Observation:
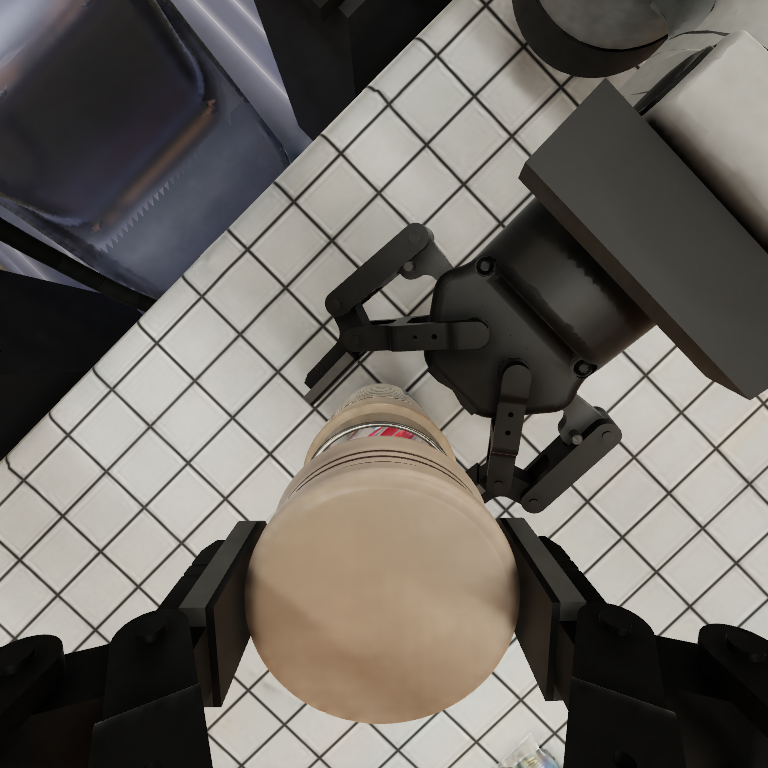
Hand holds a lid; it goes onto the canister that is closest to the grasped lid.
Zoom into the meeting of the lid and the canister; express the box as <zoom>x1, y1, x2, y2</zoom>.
<zoom>170, 348, 590, 768</zoom>
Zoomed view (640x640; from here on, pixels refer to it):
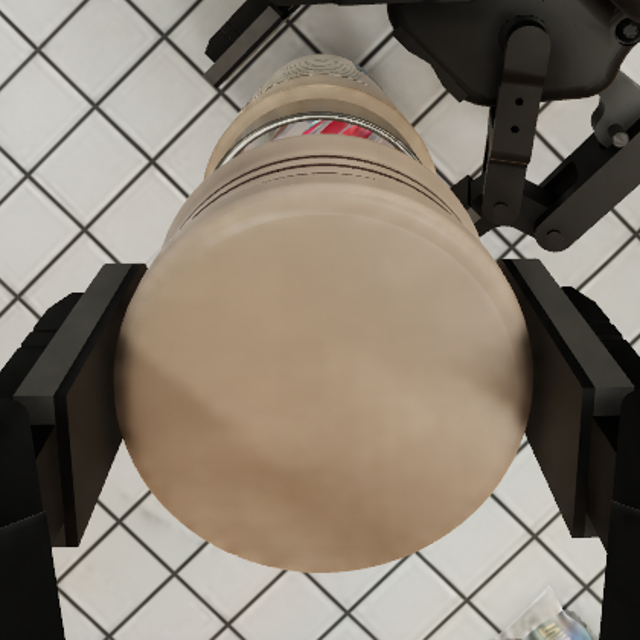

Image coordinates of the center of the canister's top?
(320, 235)

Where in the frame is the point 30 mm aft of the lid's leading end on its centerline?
(324, 394)

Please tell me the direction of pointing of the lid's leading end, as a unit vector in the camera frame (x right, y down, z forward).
[-0.02, -0.15, 0.99]

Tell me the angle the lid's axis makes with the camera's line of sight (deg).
29 deg

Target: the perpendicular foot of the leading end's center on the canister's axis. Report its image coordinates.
(319, 271)

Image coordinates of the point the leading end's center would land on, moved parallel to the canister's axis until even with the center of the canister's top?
(322, 253)

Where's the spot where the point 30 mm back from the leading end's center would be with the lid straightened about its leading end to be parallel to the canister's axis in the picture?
(322, 376)

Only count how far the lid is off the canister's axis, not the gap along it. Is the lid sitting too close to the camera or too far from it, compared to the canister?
Too far

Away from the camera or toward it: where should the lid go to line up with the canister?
Toward it

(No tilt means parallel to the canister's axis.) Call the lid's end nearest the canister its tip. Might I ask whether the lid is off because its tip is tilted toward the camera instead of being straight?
Yes

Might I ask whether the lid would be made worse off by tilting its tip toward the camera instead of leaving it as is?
Yes
